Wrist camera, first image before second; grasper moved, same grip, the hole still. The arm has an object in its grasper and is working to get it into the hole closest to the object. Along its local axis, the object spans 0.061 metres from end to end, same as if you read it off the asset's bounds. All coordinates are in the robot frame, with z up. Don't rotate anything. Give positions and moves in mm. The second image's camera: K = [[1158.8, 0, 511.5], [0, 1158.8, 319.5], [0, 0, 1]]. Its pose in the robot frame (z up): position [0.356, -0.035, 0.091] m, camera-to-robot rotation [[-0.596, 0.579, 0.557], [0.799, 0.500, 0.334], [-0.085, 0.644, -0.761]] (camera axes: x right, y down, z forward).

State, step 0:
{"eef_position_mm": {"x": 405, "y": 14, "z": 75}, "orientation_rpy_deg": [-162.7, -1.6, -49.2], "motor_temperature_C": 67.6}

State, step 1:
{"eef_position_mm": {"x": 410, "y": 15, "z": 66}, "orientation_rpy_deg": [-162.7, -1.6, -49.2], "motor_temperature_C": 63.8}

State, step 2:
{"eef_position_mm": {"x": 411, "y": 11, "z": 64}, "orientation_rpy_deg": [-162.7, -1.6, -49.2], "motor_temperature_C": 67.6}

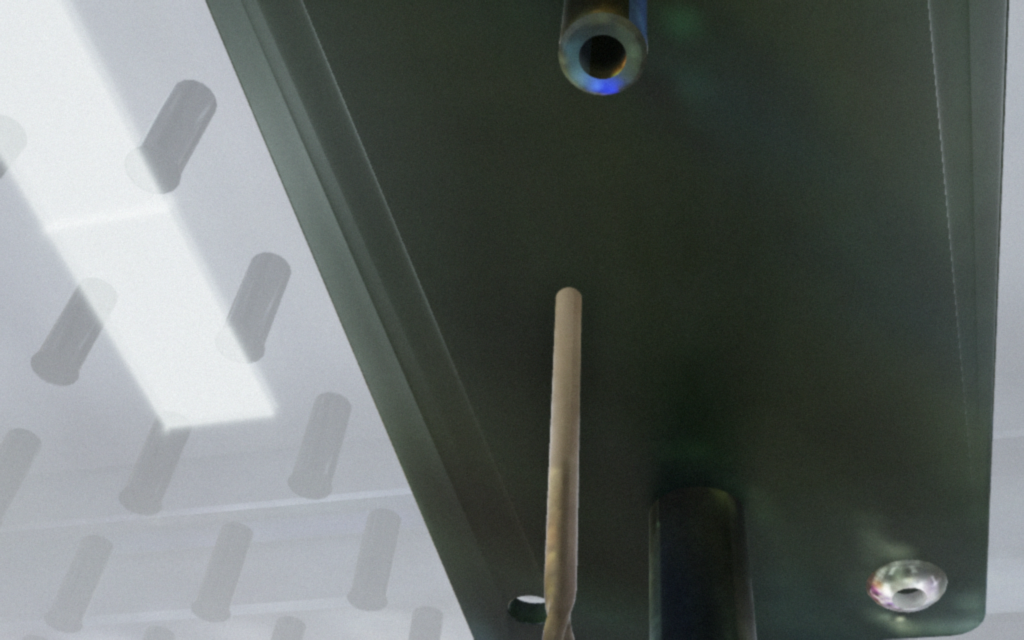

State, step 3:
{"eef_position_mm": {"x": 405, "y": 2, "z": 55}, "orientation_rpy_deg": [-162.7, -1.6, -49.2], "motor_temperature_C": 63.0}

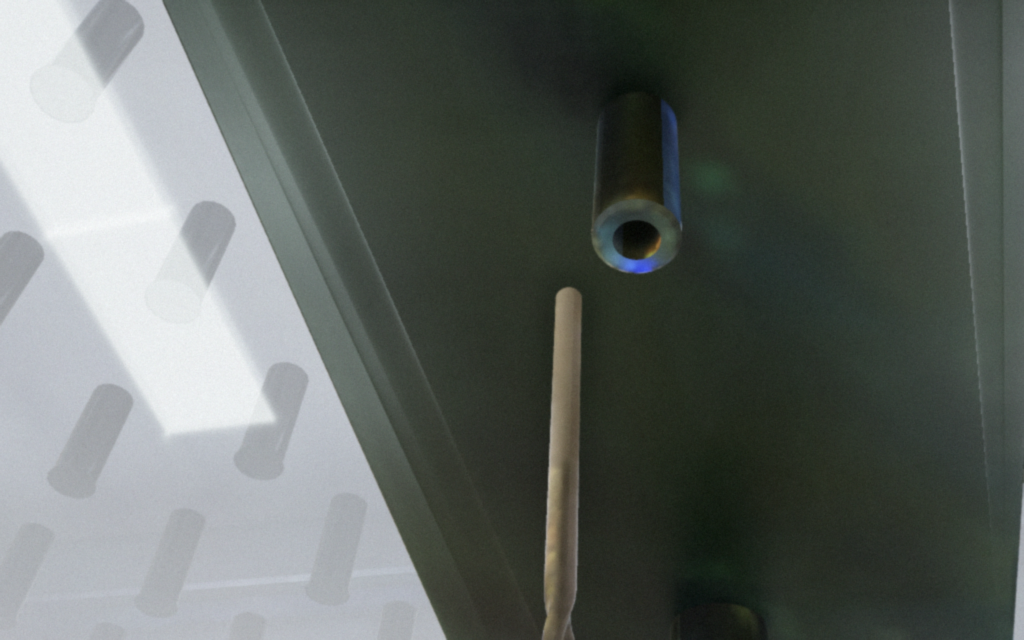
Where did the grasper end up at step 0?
{"x": 405, "y": 14, "z": 75}
